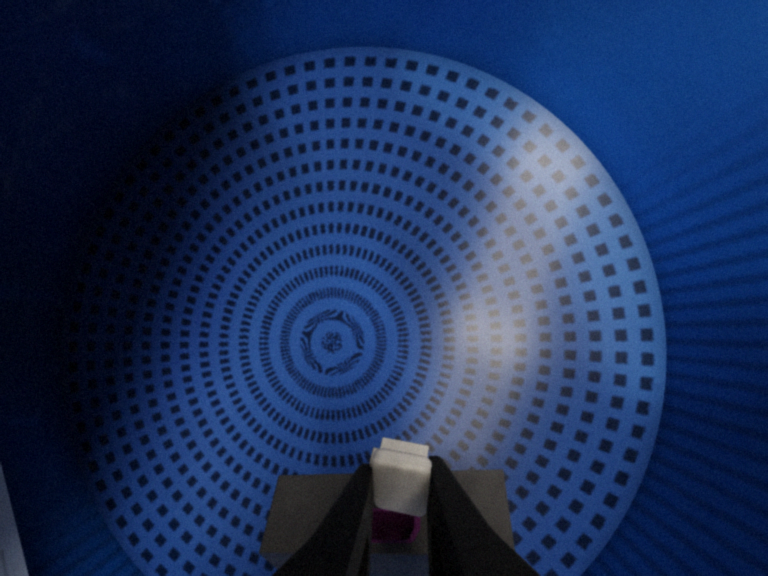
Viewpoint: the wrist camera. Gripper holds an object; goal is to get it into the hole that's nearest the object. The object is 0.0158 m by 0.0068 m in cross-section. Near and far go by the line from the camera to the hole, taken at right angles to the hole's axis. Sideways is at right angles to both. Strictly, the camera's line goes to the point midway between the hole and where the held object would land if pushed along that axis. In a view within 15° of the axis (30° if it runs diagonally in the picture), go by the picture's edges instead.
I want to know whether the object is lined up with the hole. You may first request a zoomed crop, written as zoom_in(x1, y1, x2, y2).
zoom_in(300, 386, 490, 576)
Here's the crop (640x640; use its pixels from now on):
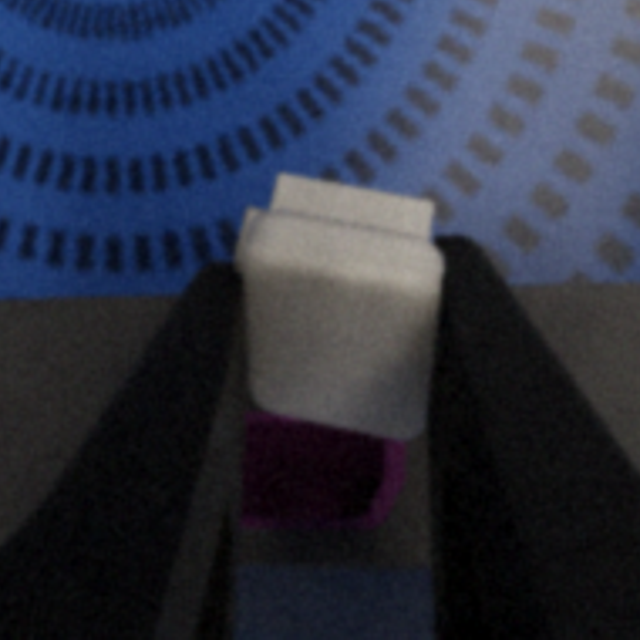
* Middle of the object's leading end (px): (341, 387)
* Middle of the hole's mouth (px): (292, 468)
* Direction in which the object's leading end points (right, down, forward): [0.01, 0.78, 0.63]
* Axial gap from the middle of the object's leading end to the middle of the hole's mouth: 23.3 mm
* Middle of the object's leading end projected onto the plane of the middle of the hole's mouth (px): (388, 498)
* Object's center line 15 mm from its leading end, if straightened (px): (304, 298)
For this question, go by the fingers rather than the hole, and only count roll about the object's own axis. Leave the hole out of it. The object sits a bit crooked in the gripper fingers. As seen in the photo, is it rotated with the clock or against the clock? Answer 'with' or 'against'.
with
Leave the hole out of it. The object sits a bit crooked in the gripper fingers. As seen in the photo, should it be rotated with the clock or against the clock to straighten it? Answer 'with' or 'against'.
against
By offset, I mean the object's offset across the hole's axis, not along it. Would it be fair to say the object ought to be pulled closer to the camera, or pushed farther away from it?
pushed
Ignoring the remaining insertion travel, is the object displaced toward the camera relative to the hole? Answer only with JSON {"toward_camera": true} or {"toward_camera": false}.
{"toward_camera": true}
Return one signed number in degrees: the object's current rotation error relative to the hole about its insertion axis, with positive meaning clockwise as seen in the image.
8
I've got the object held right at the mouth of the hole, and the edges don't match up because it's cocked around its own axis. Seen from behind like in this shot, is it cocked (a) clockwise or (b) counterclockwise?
a
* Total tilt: 11°
